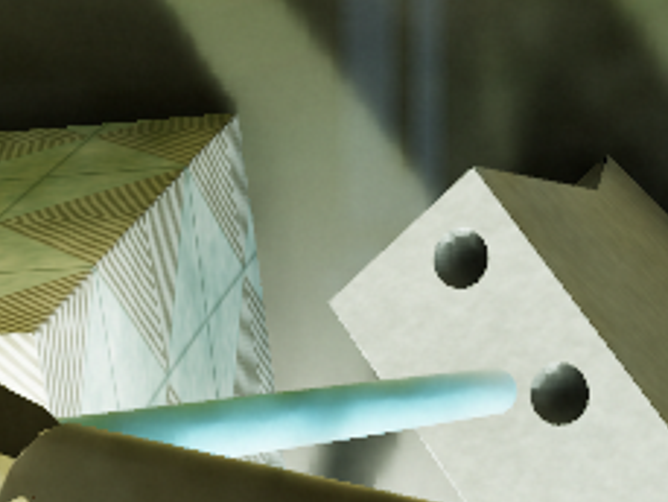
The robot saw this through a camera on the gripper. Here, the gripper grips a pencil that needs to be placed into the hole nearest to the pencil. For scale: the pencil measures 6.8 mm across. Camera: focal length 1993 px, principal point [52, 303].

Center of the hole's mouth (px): [559, 393]
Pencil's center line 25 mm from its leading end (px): [423, 400]
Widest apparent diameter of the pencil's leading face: 47 px
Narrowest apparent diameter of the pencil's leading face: 44 px
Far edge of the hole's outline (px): [529, 393]
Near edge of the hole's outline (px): [589, 394]
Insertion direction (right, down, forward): [0.64, 0.04, 0.77]
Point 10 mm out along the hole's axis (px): [529, 393]
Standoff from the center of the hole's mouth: 16 mm
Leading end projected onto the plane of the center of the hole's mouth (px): [545, 390]
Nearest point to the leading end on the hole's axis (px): [511, 393]

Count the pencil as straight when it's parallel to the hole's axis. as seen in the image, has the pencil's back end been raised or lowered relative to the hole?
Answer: it's been lowered.

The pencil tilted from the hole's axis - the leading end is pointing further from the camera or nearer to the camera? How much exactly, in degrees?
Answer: 4 degrees further

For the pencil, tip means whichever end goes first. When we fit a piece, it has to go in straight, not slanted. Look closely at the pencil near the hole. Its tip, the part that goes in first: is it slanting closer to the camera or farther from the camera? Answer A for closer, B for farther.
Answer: B

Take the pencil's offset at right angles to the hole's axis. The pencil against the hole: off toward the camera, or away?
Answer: away

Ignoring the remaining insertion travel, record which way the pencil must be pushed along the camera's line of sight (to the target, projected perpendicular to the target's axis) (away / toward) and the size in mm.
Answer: Toward, 2 mm
